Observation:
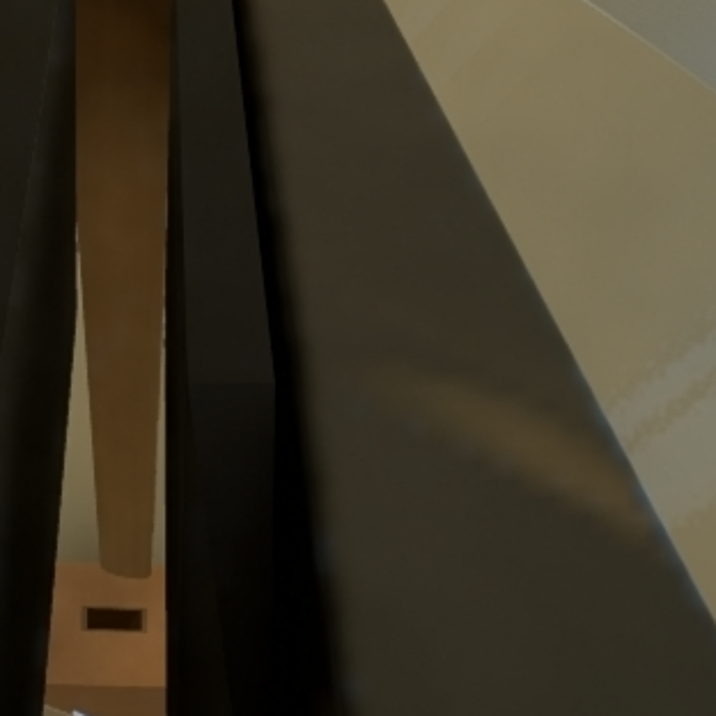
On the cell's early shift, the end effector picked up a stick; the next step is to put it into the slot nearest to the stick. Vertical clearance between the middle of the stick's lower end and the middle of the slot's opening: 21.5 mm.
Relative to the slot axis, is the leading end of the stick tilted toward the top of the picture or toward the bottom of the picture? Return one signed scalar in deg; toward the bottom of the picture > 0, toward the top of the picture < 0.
-1

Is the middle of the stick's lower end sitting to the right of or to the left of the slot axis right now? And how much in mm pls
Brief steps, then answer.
Leading end at (126,572), slot at (114,619)
Gap along the axis ≈ 21.5 mm
Pushed straight in, it lands at (92,619)
Its miss has a component of 21.9 px left
Scale that way ≈ 8.08 px/mm
Offset = 21.9 / 8.08 = 2.7 mm
So: 2.7 mm left

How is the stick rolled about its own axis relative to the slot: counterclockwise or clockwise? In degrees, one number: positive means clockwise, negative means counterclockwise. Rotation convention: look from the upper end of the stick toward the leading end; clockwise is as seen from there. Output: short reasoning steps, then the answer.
Across its leading end, its midline runs from (106,568) to (146,575)
Matched to the slot, that would run from (106,572) to (147,571)
So it's rolled about 11° clockwise
So: 11

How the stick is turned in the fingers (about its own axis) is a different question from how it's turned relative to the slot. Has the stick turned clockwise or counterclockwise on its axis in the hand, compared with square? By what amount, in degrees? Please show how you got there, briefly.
Across its leading end, its midline runs from (106,568) to (146,575)
Square in the fingers, that would run from (106,571) to (147,572)
So it's rolled about 9° clockwise
So: 9° clockwise

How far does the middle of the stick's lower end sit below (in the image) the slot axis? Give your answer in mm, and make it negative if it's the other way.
0.1

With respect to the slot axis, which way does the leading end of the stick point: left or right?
right

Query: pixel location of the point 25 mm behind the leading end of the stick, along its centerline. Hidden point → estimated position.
(125,507)

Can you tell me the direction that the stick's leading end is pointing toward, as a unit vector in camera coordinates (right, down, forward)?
[-0.02, 0.51, 0.86]

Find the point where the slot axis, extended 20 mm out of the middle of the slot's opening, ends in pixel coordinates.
(147,575)

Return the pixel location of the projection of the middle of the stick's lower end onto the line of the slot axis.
(150,572)

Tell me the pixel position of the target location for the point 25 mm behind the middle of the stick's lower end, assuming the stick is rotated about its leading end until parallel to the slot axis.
(176,503)
